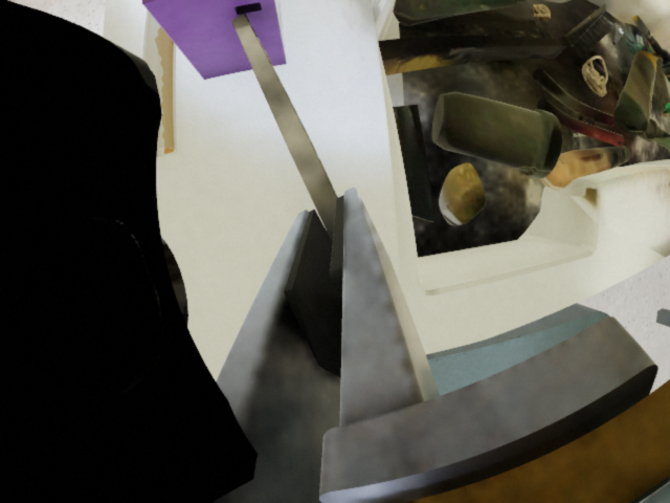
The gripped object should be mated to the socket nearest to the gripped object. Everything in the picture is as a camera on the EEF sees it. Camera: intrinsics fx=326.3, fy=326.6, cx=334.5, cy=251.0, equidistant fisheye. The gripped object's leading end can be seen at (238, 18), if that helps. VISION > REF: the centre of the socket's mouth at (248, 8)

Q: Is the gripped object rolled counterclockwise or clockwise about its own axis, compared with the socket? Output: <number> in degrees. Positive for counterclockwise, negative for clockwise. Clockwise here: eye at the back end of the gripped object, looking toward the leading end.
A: 12

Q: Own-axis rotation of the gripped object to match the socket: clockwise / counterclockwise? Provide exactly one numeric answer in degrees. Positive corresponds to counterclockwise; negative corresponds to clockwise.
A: -12

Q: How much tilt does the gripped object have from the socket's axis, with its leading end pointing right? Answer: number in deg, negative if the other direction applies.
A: -17

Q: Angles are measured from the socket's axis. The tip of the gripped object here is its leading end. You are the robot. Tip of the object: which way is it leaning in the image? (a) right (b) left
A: b

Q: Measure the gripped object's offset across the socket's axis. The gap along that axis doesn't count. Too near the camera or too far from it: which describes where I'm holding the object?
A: Too far from it.

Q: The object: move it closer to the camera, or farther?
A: Closer
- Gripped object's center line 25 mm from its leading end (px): (261, 64)
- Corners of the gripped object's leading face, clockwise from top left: (230, 20), (244, 12), (246, 15), (233, 23)
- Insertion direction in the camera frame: [-0.13, -0.99, -0.10]
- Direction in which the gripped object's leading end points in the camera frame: [-0.42, -0.90, -0.11]
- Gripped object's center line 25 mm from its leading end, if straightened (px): (241, 70)
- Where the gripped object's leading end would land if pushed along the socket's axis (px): (238, 14)
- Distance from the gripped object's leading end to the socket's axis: 4.9 mm
